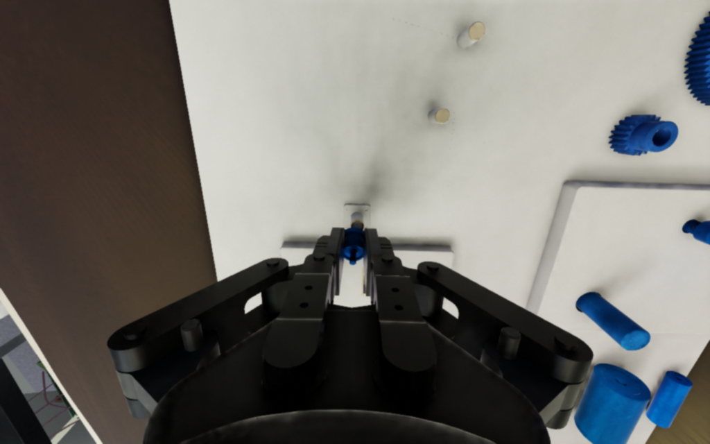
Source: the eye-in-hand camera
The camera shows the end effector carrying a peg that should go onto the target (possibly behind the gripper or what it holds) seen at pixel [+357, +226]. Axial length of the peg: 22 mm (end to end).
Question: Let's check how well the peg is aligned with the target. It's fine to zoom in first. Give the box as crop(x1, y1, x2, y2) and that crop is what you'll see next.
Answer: crop(320, 200, 420, 300)
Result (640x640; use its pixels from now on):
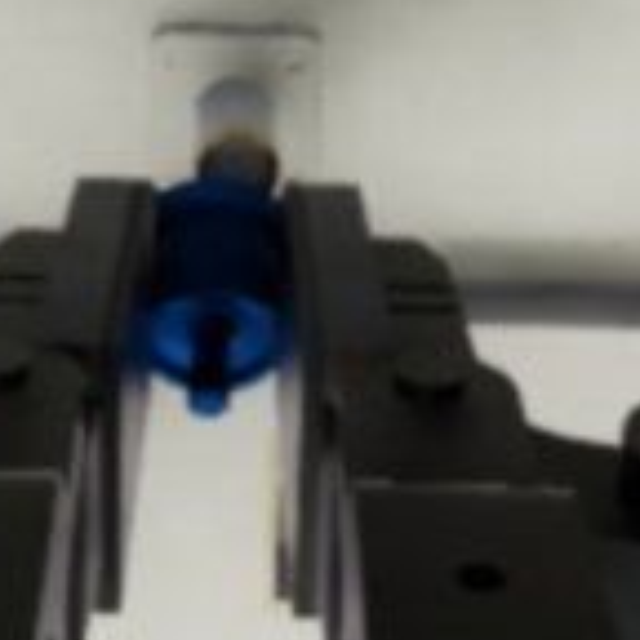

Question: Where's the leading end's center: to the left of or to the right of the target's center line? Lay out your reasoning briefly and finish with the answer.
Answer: Leading end at (217, 227), target at (237, 171)
Gap along the axis ≈ 3.3 mm
Pushed straight on, it lands at (218, 213)
Its miss has a component of 18.4 px left
Scale that way ≈ 10.48 px/mm
Offset = 18.4 / 10.48 = 1.8 mm
So: Left

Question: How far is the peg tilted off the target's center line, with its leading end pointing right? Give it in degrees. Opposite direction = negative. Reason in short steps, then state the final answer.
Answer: Leading end at (217, 227)
20 mm back along its center line: (211, 388)
If it were straight, that would be at (215, 323)
The difference has a component of 3.9 px left
At about 11.81 px/mm, that's 3.9 / 11.81 = 0.3 mm
Its back end leans asin(0.3 / 20) = 1° that way, so its leading end points right
So: +1

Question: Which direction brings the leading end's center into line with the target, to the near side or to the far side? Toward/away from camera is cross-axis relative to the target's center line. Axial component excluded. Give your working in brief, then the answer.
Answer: Leading end at (217, 227), target at (237, 171)
Gap along the axis ≈ 3.3 mm
Pushed straight on, it lands at (218, 213)
Its miss has a component of 42.7 px to the far side
Scale that way ≈ 9.68 px/mm
Offset = 42.7 / 9.68 = 4.4 mm
So: Near side

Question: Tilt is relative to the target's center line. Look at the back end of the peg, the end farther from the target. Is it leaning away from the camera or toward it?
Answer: Away

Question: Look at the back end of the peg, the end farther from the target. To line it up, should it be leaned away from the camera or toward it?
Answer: Toward it
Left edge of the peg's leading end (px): (142, 225)
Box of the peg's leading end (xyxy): [143, 173, 292, 279]
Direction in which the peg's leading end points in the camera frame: [0.03, -0.66, 0.75]
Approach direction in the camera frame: [0.01, -0.36, 0.93]
